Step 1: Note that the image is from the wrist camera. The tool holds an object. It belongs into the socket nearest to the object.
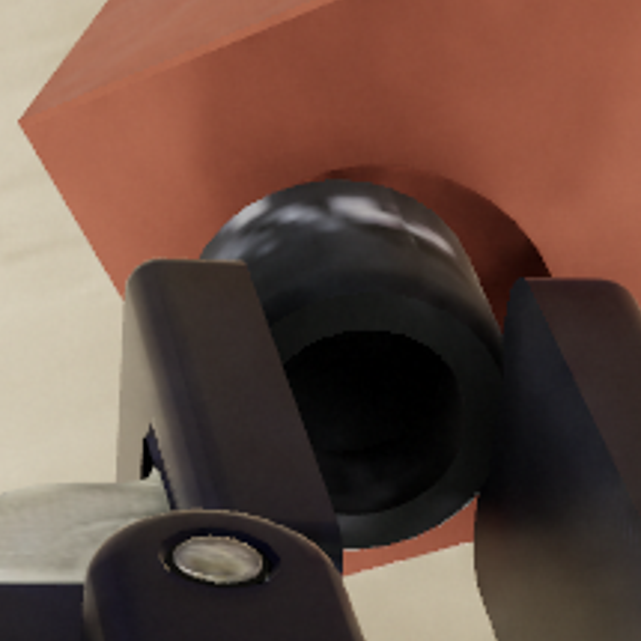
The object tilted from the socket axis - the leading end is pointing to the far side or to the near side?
far side
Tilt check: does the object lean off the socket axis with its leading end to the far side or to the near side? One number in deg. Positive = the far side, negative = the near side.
13
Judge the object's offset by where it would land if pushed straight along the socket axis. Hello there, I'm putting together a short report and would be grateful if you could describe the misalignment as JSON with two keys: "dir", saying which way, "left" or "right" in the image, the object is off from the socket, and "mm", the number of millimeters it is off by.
{"dir": "left", "mm": 3.9}
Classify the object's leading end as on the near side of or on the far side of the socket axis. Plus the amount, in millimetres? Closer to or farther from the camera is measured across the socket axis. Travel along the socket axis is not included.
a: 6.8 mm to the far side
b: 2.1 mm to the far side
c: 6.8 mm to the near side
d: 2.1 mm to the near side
d
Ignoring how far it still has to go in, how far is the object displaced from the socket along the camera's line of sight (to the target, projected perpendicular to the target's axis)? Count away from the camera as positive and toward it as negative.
-2.1 mm
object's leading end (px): (328, 315)
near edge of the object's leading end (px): (377, 182)
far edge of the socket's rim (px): (335, 434)
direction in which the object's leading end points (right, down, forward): [0.05, -0.39, 0.92]
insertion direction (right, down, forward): [0.38, -0.47, 0.80]
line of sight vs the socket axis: 32 degrees
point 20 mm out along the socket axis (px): (326, 461)
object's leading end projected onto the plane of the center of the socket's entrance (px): (351, 266)
